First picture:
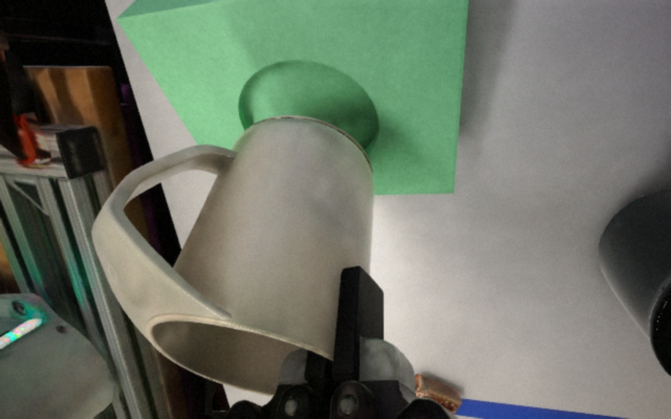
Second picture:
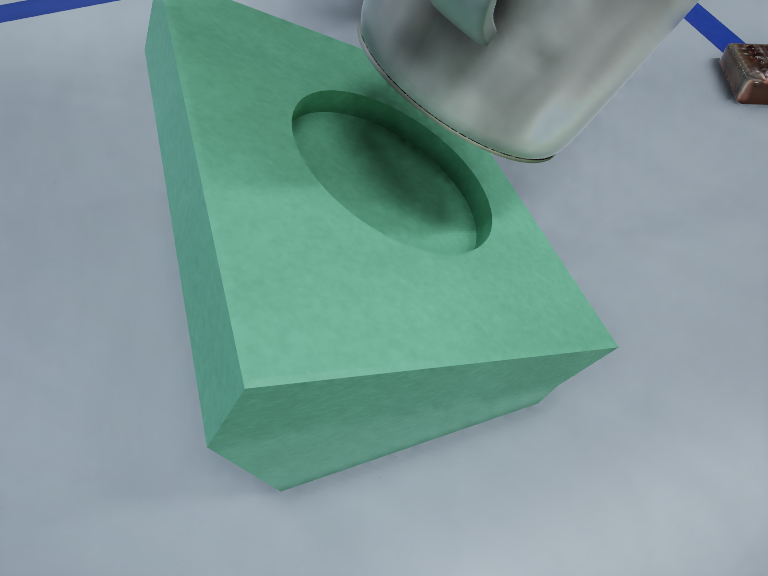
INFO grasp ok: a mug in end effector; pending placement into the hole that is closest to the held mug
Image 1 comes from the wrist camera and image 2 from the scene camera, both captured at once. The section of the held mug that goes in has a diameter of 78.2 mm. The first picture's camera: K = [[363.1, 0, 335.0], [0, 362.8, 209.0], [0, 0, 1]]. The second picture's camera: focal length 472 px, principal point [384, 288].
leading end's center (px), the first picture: [303, 172]
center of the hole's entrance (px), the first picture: [308, 125]
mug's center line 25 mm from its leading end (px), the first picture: [294, 207]
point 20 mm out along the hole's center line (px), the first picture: [301, 148]
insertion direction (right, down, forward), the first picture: [0.14, -0.79, 0.60]
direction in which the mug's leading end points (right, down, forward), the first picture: [0.13, -0.77, 0.63]
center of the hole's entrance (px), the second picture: [400, 165]
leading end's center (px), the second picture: [462, 85]
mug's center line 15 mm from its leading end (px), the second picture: [489, 42]
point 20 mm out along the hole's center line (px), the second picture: [430, 120]
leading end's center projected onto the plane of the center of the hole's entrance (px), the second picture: [409, 164]
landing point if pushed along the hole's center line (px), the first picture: [314, 132]
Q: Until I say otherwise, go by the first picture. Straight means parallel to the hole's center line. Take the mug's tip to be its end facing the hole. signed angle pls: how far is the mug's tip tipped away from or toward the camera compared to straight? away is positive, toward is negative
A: +2.2°
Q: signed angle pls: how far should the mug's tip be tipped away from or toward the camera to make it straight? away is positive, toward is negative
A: -2.2°
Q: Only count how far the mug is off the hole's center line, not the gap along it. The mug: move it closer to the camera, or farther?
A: Closer
